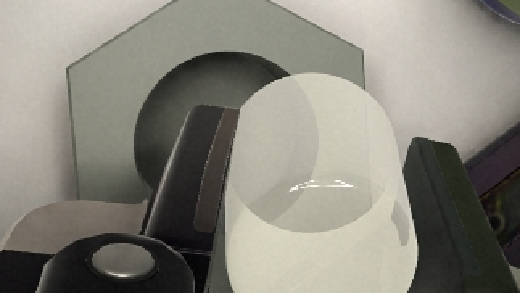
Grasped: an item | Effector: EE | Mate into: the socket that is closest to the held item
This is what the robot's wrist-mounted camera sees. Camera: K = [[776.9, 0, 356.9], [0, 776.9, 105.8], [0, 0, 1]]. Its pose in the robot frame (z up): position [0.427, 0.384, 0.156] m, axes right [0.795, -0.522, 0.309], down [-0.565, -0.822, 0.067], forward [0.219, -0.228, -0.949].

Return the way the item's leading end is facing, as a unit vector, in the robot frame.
[0.29, 0.07, -0.95]
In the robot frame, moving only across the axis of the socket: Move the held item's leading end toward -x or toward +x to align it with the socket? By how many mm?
-x, 9 mm
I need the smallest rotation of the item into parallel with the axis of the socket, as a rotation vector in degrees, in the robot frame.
[-4, 17, 0]
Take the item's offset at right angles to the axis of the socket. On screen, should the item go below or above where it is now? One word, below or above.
above
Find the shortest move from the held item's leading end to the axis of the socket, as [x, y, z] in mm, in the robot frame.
[-8.6, 6.8, 0.0]
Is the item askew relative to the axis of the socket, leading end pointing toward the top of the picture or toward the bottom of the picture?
up
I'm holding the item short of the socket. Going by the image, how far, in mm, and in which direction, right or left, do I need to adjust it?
11 mm, left
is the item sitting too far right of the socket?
yes
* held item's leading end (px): (311, 155)
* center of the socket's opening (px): (229, 143)
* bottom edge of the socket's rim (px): (230, 234)
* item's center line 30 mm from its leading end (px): (321, 241)
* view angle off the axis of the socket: 10.9°
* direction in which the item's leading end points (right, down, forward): [-0.10, -0.28, 0.95]
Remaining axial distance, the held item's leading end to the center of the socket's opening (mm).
Unclear from nearly end-on: about 4 to 18 mm. A side view would settle it.
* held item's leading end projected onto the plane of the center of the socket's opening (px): (293, 146)
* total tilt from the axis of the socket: 17.4°
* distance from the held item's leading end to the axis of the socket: 11 mm
